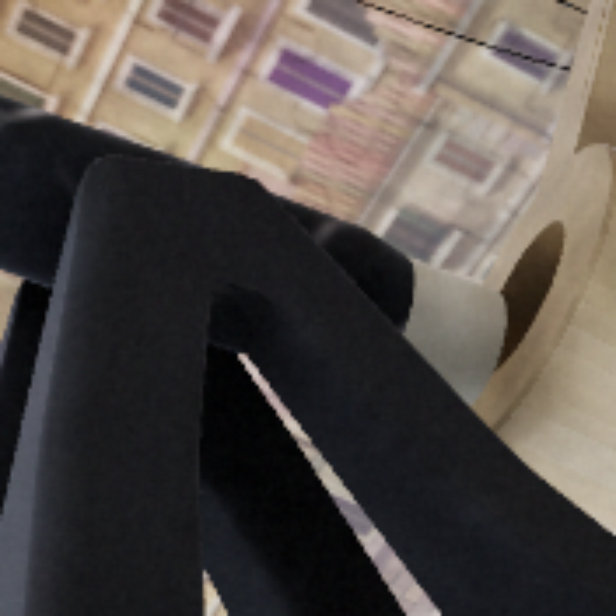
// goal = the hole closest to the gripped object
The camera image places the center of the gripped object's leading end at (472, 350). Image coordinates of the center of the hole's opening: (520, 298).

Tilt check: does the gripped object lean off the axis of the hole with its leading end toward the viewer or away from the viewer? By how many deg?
10° away

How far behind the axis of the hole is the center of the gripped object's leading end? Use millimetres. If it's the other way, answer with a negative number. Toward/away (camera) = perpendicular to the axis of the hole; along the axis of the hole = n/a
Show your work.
Leading end at (472, 350), hole at (520, 298)
Gap along the axis ≈ 2.9 mm
Pushed straight in, it lands at (500, 364)
Its miss has a component of 11.9 px toward the viewer
Scale that way ≈ 2.84 px/mm
Offset = 11.9 / 2.84 = 4.2 mm
=> -4.2

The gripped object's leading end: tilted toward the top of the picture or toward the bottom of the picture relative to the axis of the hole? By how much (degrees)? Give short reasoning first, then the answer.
Leading end at (472, 350)
30 mm back along its center line: (154, 237)
If it were straight, that would be at (161, 196)
The difference has a component of 38.0 px toward the bottom of the picture
At about 12.11 px/mm, that's 38.0 / 12.11 = 3.1 mm
Its tail end leans asin(3.1 / 30) = 6° that way, so its leading end points toward the top of the picture
=> 6° up
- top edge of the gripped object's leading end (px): (496, 289)
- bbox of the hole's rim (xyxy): [478, 220, 565, 375]
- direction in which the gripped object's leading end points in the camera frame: [0.85, 0.29, 0.44]
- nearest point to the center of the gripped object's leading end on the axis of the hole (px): (493, 284)
